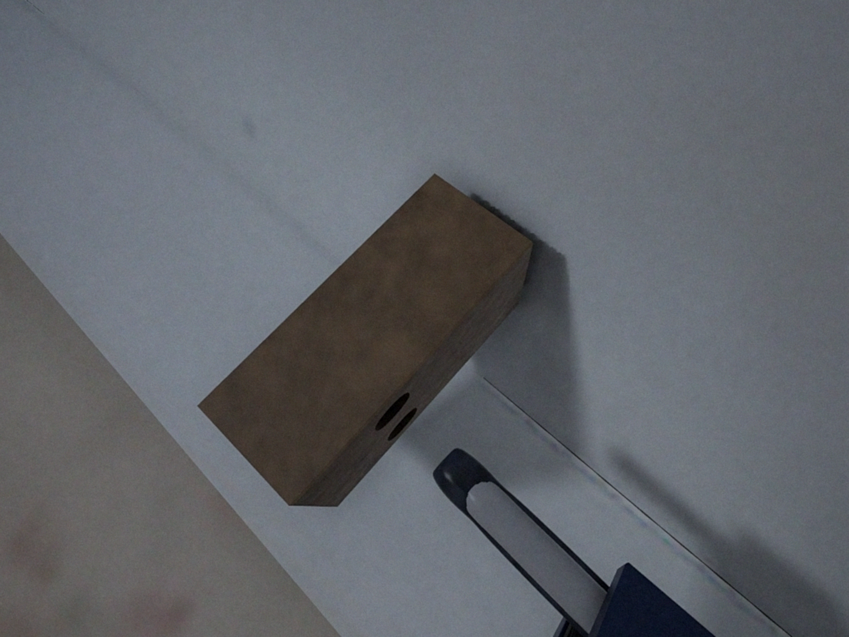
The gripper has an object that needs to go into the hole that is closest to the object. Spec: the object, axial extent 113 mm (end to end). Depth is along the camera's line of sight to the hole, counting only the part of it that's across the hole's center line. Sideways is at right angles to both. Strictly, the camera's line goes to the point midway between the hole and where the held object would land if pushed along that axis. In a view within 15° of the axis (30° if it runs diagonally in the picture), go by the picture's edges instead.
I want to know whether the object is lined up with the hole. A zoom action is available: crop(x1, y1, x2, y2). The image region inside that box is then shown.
crop(270, 310, 560, 600)
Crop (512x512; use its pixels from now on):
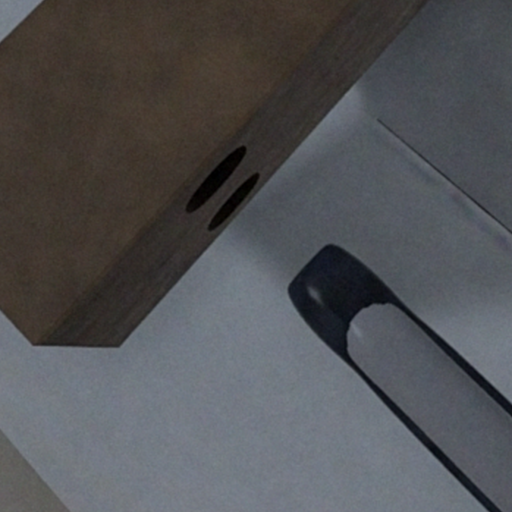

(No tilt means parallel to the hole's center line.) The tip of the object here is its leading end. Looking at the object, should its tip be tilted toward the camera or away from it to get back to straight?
toward

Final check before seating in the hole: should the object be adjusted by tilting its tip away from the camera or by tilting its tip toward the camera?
It should be adjusted by tilting its tip 1.7° toward the camera.
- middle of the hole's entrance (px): x=216, y=179
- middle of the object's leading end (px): x=308, y=265
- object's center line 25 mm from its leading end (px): x=460, y=416
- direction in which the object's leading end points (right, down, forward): [-0.71, -0.62, 0.33]
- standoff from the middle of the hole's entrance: 0.0164 m
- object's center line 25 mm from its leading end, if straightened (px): x=464, y=409
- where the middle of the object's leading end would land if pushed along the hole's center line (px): x=216, y=181
